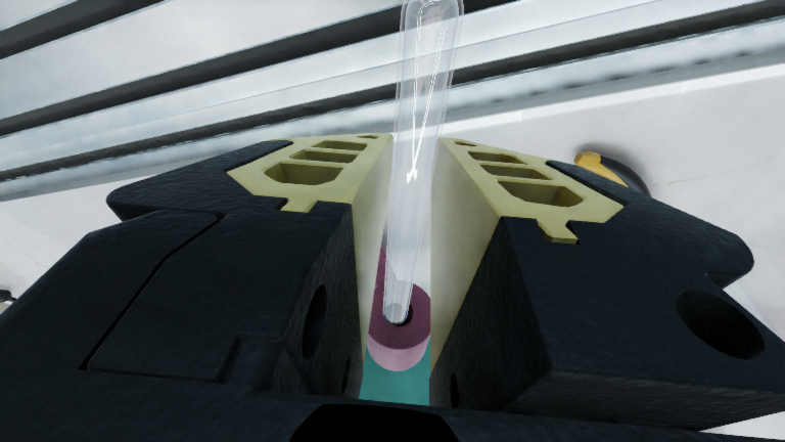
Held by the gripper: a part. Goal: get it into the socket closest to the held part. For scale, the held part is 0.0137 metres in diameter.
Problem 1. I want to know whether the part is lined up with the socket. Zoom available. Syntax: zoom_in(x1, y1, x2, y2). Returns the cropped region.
zoom_in(360, 250, 470, 360)
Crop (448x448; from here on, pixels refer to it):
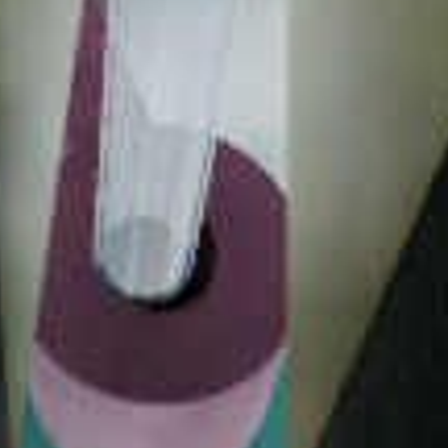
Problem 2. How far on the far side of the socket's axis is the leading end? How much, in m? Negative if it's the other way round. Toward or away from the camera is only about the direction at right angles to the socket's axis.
-0.001
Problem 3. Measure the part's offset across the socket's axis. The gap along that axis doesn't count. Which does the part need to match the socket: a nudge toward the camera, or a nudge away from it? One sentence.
It needs a nudge away from the camera.
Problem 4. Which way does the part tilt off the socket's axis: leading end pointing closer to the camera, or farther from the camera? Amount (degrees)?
closer, 2°
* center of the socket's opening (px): (159, 252)
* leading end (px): (143, 255)
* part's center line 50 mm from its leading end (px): (169, 50)
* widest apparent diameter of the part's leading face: 99 px
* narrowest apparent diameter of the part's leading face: 93 px
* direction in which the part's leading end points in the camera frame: [-0.05, 0.67, 0.74]
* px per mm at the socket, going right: 7.1
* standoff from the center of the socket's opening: 0.002 m
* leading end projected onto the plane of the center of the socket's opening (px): (143, 261)
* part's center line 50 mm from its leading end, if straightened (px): (155, 64)
